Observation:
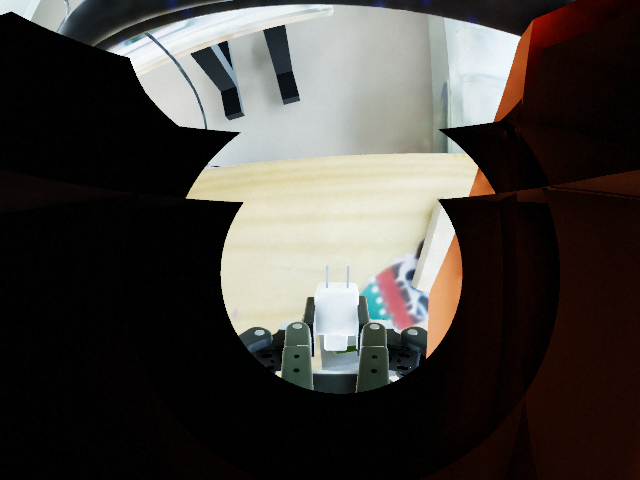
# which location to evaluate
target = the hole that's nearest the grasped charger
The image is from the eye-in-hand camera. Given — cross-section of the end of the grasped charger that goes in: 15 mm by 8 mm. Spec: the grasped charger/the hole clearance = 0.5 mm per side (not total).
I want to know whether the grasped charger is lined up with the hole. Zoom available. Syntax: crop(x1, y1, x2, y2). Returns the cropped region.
crop(290, 280, 410, 400)
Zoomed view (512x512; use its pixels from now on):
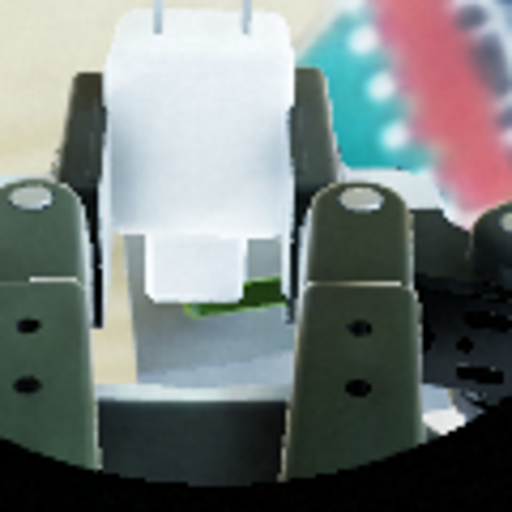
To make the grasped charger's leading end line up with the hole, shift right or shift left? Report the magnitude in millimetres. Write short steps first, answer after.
Leading end at (194, 293), hole at (239, 296)
Gap along the axis ≈ 4.7 mm
Pushed straight in, it lands at (197, 319)
Its miss has a component of 44.7 px left
Scale that way ≈ 6.34 px/mm
Offset = 44.7 / 6.34 = 7.1 mm
=> Right, 7.1 mm
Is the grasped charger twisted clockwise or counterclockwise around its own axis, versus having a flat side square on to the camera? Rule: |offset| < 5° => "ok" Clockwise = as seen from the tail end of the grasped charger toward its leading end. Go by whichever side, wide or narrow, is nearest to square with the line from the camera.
ok
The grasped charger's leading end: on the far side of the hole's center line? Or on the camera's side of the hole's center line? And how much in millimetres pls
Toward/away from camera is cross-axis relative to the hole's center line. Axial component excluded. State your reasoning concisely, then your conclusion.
Leading end at (194, 293), hole at (239, 296)
Gap along the axis ≈ 4.7 mm
Pushed straight in, it lands at (197, 319)
Its miss has a component of 17.5 px towards the camera
Scale that way ≈ 2.92 px/mm
Offset = 17.5 / 2.92 = 6.0 mm
=> Camera's side, 6.0 mm
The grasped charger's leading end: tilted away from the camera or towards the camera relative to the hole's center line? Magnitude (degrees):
Away, 1°
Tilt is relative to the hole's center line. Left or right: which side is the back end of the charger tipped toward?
Right
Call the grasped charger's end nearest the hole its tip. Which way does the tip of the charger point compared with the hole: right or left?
Left
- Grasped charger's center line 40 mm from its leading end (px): (201, 49)
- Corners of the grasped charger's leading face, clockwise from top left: (147, 280), (242, 283), (242, 306), (144, 303)
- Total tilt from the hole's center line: 8°
